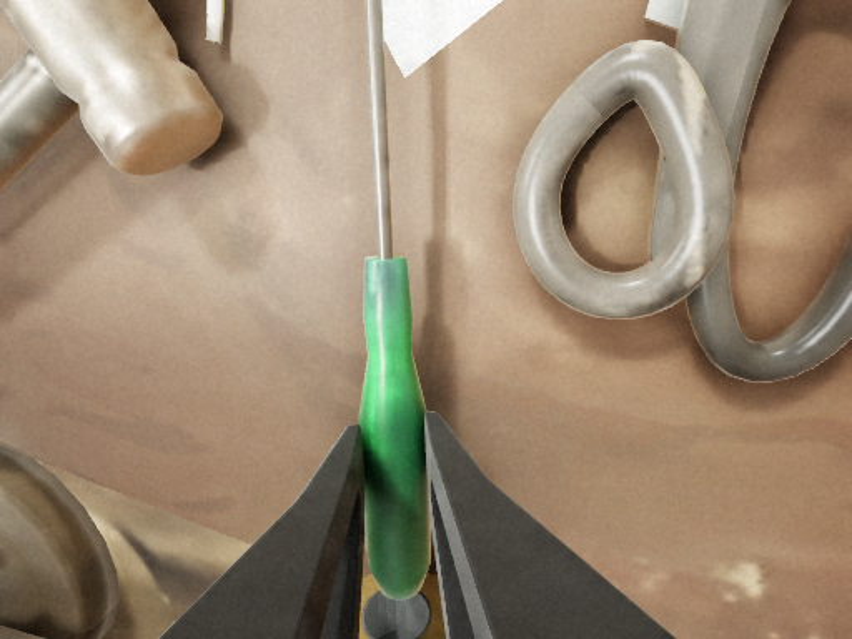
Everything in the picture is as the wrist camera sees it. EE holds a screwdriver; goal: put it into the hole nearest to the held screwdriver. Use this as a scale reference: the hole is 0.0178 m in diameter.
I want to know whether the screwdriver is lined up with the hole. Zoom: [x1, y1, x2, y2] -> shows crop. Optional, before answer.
[260, 329, 570, 639]
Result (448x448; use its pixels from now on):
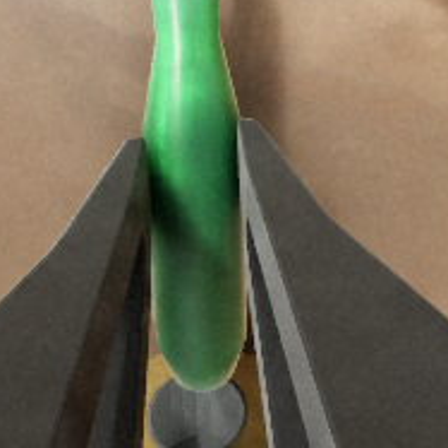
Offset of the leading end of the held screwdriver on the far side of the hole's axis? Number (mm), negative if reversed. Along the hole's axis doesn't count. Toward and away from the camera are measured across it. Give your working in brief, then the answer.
Leading end at (203, 367), hole at (197, 412)
Gap along the axis ≈ 7.9 mm
Pushed straight in, it lands at (205, 400)
Its miss has a component of 11.1 px away from the camera
Scale that way ≈ 4.56 px/mm
Offset = 11.1 / 4.56 = 2.4 mm
So: +2.4
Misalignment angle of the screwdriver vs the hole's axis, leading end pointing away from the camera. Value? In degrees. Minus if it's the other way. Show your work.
If it were straight, the screwdriver would be seen about 44° from end-on
It's seen about 44° from end-on
Its rear end leans 44 - 44 = 0°
So: 0
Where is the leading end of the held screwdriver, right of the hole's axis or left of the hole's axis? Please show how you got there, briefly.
Leading end at (203, 367), hole at (197, 412)
Gap along the axis ≈ 7.9 mm
Pushed straight in, it lands at (205, 400)
Its miss has a component of 8.3 px right
Scale that way ≈ 5.18 px/mm
Offset = 8.3 / 5.18 = 1.6 mm
So: Right
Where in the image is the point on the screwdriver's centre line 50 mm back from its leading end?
(192, 134)
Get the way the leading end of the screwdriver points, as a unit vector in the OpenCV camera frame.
[0.02, 0.96, 0.28]
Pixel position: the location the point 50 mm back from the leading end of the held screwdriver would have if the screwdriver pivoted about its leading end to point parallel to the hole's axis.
(191, 133)
